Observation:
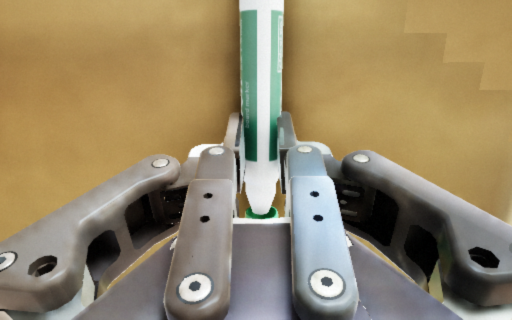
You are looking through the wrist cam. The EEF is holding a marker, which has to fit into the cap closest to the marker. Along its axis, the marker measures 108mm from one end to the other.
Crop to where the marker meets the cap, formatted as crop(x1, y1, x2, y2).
crop(210, 100, 340, 230)
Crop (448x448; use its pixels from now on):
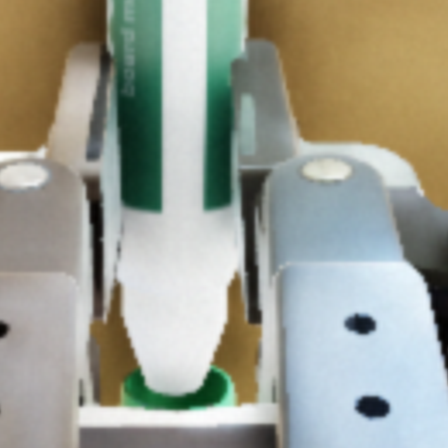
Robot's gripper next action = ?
It's lined up and straight, so slide it straight in.
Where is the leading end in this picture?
(174, 381)
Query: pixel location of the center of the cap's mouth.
(177, 384)
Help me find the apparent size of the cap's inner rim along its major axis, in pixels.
102
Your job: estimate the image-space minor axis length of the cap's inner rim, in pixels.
48
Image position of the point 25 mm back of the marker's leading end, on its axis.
(175, 216)
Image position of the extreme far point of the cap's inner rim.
(178, 361)
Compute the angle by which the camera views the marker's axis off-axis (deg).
63
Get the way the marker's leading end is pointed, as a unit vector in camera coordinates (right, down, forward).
[0.00, 0.95, 0.31]
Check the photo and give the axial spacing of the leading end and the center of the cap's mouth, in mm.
0.3
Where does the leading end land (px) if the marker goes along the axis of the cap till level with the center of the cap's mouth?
(174, 383)
